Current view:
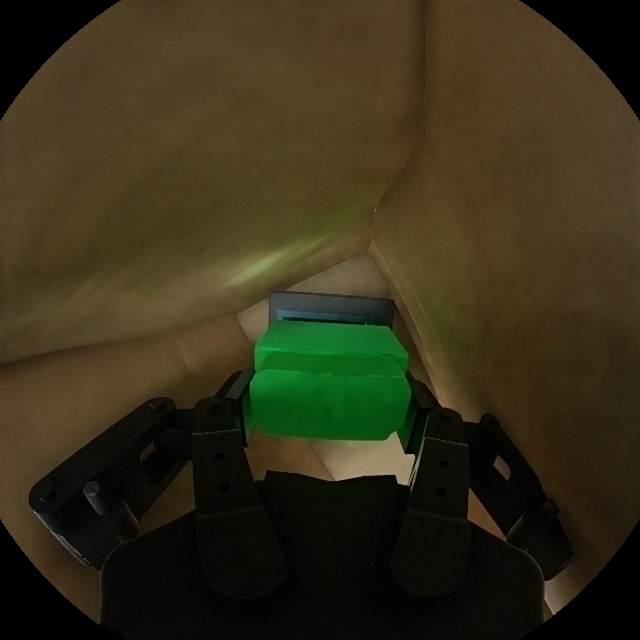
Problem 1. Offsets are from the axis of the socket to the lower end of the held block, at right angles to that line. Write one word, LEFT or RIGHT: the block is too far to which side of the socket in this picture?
RIGHT
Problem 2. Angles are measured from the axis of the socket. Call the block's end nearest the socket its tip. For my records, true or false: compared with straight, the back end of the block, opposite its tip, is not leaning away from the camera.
False
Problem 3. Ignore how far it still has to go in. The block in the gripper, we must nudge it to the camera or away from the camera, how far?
Away from the camera, 7.7 mm.
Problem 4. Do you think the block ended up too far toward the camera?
Yes
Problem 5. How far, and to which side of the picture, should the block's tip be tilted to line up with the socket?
7° to the right
